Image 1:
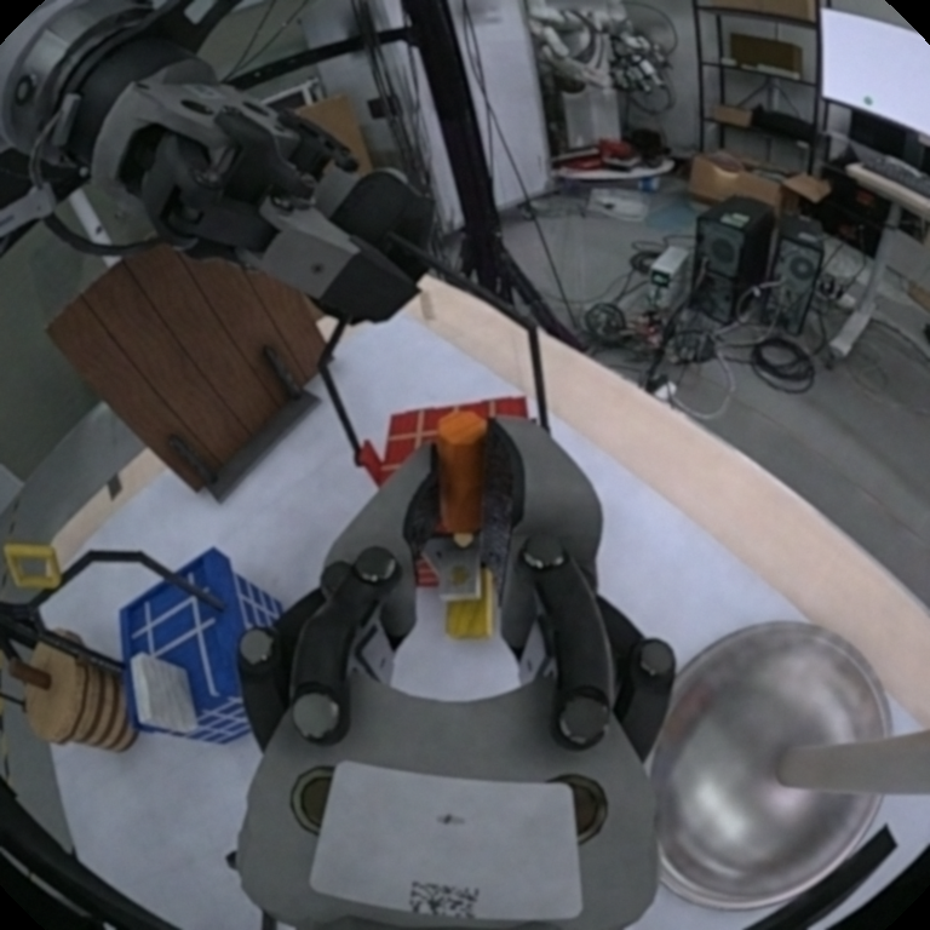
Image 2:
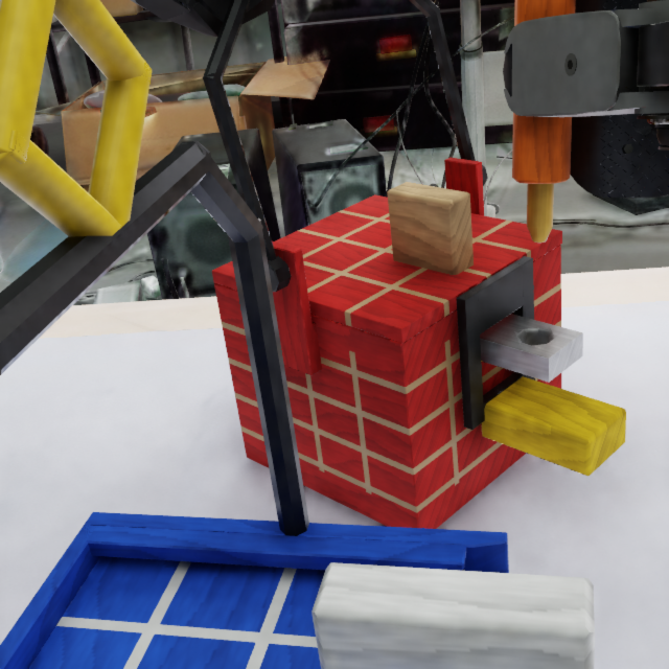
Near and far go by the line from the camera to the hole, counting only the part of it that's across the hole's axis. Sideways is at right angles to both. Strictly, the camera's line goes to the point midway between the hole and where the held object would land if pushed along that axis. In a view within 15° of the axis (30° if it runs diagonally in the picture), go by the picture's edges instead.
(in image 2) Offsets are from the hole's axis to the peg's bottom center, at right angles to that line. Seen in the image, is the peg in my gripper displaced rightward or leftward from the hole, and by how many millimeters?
Rightward, 1.4 mm
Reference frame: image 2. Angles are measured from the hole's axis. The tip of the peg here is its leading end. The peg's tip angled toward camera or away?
toward
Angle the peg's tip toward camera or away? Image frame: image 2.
away
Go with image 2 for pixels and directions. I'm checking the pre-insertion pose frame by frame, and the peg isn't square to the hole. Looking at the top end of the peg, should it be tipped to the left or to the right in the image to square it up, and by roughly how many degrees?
To the left, about 2°
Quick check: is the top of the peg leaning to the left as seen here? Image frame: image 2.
No.
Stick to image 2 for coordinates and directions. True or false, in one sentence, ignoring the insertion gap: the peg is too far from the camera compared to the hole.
True, it is too far from the camera.
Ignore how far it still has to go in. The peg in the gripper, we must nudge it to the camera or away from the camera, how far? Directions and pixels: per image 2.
To the camera, 7.8 mm.
